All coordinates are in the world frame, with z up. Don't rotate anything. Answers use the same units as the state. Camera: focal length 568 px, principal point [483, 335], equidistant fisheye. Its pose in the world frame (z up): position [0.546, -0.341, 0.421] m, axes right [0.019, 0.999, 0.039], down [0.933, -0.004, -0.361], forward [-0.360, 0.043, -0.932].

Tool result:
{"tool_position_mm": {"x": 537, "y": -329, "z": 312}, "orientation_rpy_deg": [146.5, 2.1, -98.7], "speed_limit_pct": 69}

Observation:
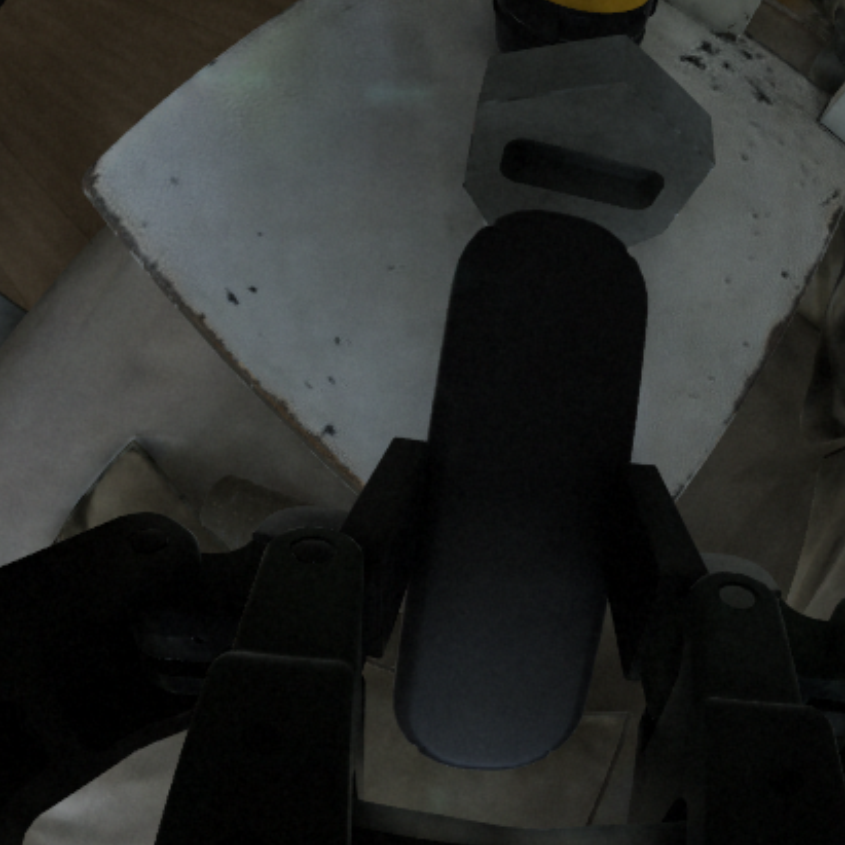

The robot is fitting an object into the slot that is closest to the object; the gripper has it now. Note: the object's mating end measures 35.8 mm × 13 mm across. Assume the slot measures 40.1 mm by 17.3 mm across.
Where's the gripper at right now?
{"x": 537, "y": -329, "z": 312}

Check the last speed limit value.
69%
